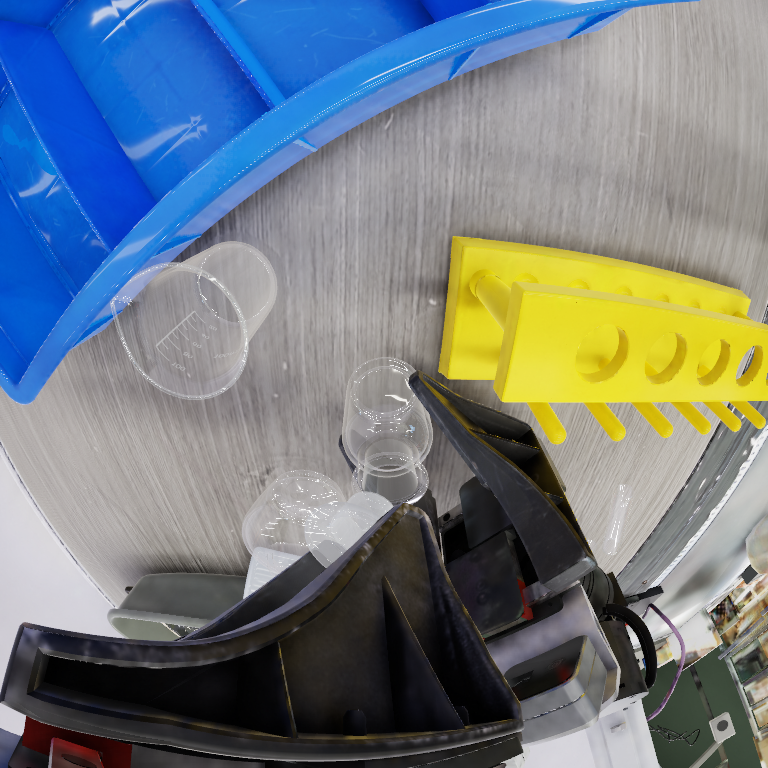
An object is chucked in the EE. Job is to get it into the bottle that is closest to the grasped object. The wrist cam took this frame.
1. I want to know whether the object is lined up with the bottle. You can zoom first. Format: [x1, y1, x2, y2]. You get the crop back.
[290, 420, 450, 580]
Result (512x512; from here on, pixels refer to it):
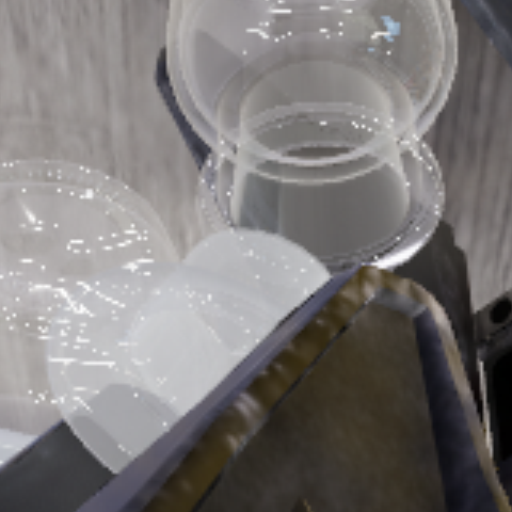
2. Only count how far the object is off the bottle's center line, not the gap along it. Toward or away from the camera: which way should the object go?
Toward the camera
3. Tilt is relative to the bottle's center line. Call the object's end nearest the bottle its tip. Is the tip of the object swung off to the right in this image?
Yes.
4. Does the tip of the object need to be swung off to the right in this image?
No.
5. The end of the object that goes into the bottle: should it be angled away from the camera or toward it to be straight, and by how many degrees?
Toward the camera, 11°
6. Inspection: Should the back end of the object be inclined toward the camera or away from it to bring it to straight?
The back end should be inclined 11° away from the camera.
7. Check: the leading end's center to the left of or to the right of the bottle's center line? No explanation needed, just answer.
Left
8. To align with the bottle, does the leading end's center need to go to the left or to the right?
Right
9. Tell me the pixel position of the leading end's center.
(262, 297)
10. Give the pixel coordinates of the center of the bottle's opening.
(320, 212)
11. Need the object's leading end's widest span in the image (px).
170 px
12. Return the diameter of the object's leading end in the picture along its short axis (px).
122 px
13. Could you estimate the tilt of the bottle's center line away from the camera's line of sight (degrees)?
46°
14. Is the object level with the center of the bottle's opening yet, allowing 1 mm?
No
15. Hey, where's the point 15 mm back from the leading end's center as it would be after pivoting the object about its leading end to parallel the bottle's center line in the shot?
(262, 393)
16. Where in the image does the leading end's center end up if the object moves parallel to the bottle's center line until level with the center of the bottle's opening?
(261, 221)
